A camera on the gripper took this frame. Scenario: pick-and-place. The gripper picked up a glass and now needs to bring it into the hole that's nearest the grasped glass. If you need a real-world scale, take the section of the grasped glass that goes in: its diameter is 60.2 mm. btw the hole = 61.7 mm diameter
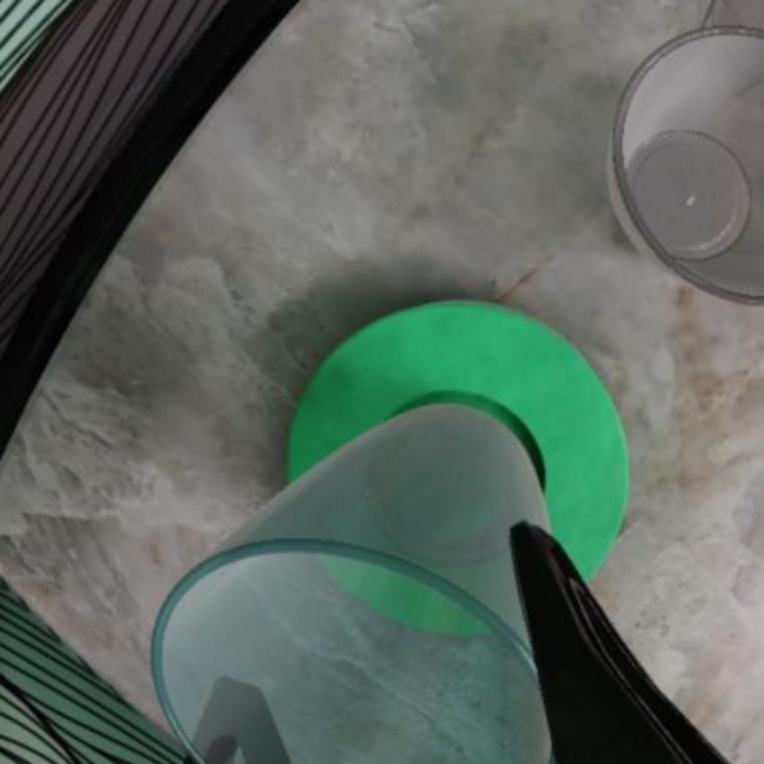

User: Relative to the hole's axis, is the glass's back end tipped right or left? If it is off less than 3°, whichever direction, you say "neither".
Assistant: neither

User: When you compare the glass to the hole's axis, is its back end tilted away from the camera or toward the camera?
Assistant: Away

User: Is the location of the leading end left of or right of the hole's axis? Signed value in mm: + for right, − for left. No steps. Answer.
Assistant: 0

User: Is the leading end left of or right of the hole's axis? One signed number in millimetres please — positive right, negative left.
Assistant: 0
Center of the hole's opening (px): (452, 481)
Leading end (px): (450, 485)
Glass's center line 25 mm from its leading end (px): (435, 518)
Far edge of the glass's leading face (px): (423, 553)
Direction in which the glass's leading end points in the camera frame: [0.22, -0.40, 0.89]
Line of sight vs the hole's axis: 19°
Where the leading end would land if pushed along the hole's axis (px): (451, 482)
